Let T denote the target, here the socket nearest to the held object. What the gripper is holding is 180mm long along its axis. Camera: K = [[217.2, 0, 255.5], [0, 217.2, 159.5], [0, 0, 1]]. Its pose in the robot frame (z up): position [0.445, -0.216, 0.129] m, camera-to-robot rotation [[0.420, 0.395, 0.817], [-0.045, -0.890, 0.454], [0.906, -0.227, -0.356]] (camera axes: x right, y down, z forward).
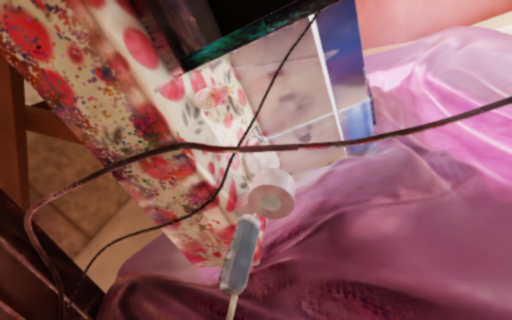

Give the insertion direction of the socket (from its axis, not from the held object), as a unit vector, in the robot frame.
[0.54, 0.84, 0.00]
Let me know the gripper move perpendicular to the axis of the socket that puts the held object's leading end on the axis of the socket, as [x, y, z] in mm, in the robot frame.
[11.3, -7.3, 10.0]
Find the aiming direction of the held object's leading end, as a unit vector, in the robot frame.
[0.42, 0.90, 0.09]
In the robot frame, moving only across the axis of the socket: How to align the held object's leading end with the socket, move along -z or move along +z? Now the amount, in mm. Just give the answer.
+z, 10.0 mm
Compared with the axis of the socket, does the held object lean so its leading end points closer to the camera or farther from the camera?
closer
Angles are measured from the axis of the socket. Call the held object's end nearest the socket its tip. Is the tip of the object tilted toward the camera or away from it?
toward
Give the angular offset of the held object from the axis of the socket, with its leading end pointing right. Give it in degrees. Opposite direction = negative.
0
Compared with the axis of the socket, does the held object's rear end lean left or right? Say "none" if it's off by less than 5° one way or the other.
none
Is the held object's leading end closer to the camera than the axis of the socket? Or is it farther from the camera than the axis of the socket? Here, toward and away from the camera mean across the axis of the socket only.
closer
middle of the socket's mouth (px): [270, 202]
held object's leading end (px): [250, 218]
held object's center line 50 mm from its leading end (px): [236, 273]
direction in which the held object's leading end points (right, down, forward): [0.21, -0.66, 0.72]
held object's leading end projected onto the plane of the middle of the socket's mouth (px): [257, 195]
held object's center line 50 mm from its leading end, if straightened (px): [237, 268]
